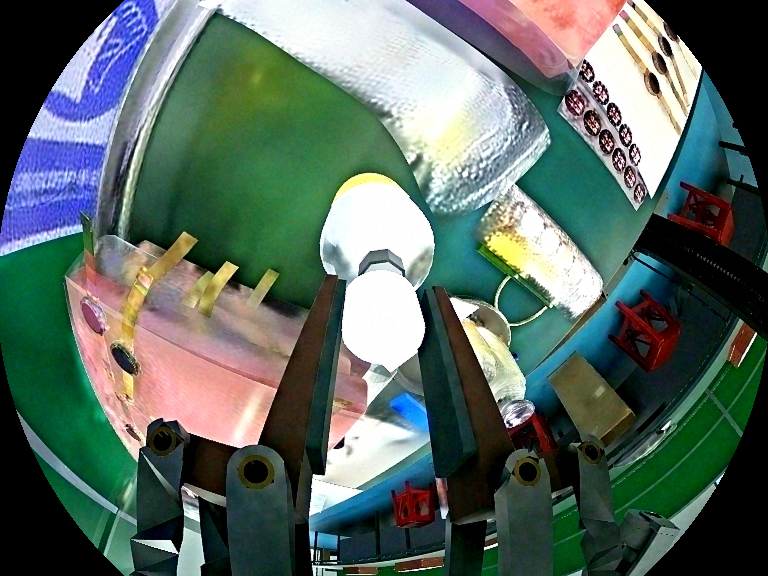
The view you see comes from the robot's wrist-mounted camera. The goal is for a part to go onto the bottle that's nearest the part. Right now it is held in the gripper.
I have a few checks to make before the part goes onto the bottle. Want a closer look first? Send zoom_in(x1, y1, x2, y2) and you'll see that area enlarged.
zoom_in(340, 230, 510, 400)
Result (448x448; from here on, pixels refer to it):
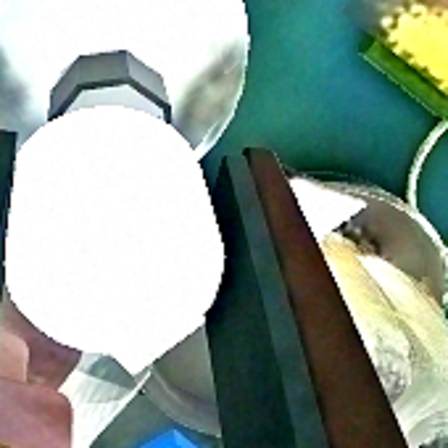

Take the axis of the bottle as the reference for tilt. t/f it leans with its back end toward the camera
false

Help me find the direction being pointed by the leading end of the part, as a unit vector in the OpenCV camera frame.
[-0.04, -0.54, 0.84]

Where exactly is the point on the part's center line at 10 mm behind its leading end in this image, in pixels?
(107, 236)

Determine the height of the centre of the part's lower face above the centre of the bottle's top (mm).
24.8

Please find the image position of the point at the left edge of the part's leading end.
(9, 198)

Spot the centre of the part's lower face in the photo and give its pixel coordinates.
(106, 192)

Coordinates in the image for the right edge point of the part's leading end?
(203, 185)

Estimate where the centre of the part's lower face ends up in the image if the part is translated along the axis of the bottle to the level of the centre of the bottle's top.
(101, 120)

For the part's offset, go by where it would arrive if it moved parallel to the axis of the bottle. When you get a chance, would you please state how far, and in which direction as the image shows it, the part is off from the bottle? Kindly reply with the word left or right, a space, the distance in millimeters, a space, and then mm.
left 1.5 mm

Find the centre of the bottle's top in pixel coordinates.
(111, 137)

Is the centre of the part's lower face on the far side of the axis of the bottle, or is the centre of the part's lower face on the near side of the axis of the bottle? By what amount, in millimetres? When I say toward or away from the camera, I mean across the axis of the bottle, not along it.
3.4 mm to the near side

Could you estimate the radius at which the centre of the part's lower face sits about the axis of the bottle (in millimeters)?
3.7
